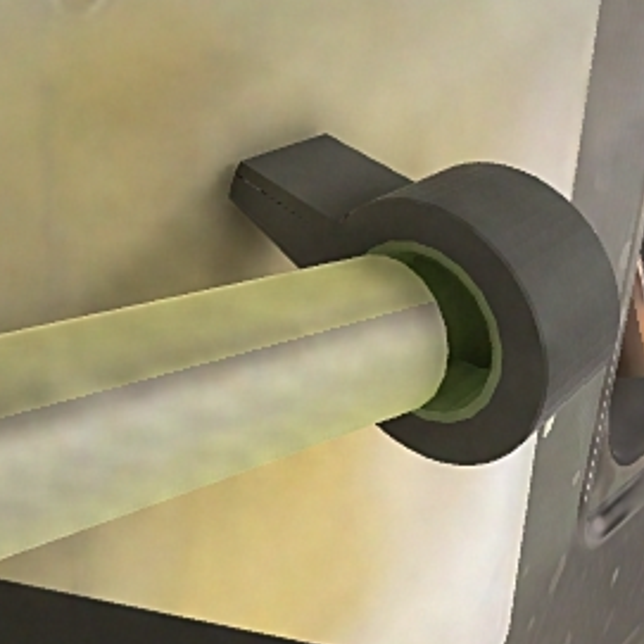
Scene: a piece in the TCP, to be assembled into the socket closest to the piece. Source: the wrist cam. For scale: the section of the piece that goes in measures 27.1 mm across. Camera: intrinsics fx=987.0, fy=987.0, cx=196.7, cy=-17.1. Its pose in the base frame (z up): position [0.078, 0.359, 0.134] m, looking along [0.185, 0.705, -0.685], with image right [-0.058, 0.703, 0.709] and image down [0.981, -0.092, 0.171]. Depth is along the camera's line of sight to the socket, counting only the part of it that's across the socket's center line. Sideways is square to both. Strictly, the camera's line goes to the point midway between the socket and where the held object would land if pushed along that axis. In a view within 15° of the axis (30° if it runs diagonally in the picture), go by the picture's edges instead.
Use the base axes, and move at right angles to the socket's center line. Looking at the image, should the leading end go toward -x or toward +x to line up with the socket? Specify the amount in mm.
1.4 mm -x
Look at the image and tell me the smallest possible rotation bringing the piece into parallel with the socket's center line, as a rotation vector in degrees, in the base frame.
[-6, 0, 9]
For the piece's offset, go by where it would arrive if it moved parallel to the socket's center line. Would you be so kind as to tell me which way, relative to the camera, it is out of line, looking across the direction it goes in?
Away from the camera
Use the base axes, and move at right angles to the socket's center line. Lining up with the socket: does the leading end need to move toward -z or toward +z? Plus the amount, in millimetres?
5.0 mm +z
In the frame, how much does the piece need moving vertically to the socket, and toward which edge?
2.7 mm, toward the bottom edge
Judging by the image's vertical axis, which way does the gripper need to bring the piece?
Down
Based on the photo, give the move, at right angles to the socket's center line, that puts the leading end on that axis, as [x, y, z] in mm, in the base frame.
[-1.4, 0.0, 5.0]
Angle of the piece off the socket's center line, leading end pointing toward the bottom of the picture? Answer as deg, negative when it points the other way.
10
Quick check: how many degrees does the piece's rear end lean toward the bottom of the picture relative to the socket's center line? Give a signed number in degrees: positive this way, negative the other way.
-10
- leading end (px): [386, 331]
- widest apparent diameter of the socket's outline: 174 px
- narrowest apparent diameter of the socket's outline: 123 px
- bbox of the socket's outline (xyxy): [353, 250, 492, 411]
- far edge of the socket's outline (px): [368, 361]
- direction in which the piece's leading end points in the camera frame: [0.75, 0.08, 0.66]
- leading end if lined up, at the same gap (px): [410, 335]
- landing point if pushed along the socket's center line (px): [394, 326]
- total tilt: 10°
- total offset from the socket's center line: 5.2 mm
